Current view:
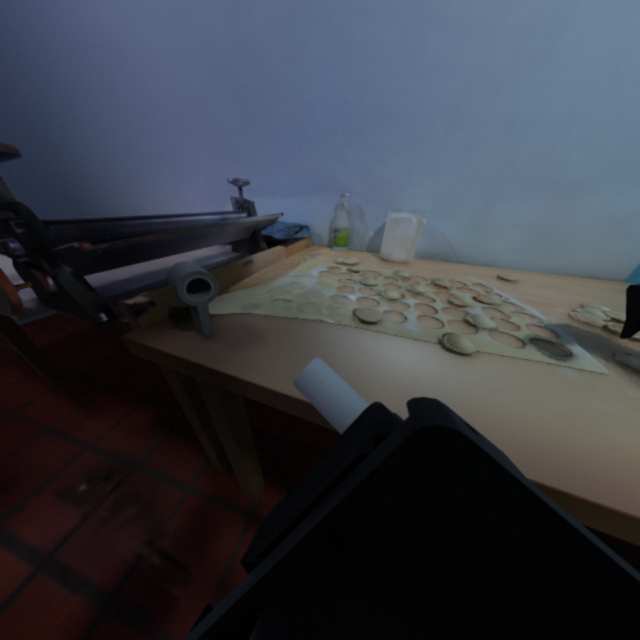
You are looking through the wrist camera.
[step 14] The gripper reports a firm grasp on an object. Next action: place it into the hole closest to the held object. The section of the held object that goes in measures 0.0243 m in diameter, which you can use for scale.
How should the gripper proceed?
Tilt the object's back end 6.4° to the left and 21.5° toward the top of the picture, pivoting on its leading end. Move the object 6.9 mm to the left and 2.3 mm toward the bottom of the picture. Then slide it straight in.

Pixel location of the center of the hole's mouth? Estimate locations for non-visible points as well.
(199, 289)

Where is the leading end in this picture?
(306, 370)

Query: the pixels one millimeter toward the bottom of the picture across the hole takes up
0.8

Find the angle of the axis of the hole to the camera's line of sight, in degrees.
23.9°

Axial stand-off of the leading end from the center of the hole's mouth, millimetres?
Can't tell exactly from this far: probably 174 to 203 mm. A closer look would help.

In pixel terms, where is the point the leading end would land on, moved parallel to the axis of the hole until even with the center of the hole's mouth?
(204, 285)
